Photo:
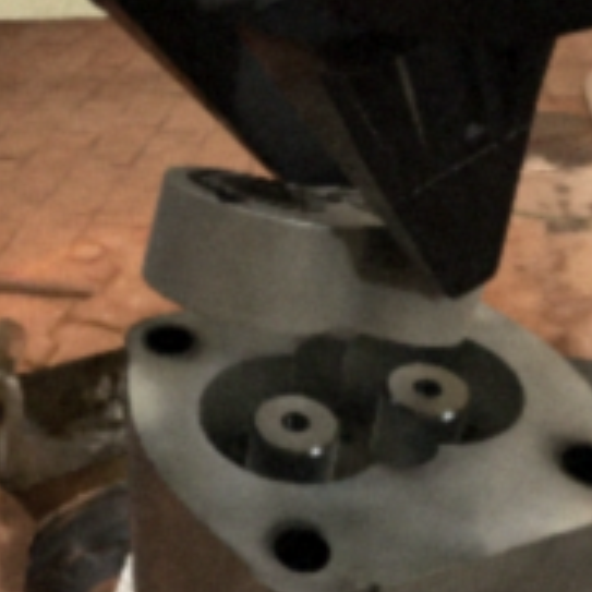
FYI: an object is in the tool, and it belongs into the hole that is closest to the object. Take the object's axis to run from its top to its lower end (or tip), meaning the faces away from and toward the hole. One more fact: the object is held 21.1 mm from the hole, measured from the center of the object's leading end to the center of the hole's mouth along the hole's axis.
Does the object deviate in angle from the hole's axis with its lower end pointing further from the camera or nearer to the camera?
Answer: nearer

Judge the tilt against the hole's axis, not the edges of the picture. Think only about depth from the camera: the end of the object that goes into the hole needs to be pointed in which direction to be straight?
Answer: Away from the camera

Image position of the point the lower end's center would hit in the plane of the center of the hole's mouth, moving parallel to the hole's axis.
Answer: [295, 378]

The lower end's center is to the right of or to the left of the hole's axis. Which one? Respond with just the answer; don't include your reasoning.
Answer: left

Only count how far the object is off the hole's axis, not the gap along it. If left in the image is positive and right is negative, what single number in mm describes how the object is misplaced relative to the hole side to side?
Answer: +15.0 mm

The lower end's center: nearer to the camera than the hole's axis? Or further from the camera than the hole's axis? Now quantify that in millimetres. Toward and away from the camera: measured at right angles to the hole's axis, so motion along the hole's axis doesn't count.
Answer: further, 2.6 mm

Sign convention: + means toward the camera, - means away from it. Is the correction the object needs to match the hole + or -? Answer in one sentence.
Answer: The correction is +.

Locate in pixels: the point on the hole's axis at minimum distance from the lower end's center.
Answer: [376, 320]

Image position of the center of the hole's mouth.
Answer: [361, 397]

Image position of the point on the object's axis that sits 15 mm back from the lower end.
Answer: [326, 236]

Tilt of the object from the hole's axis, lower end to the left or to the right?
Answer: left

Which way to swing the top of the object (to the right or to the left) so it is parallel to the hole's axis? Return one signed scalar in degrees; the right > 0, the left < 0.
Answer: -8.5

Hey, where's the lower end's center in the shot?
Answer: [305, 303]
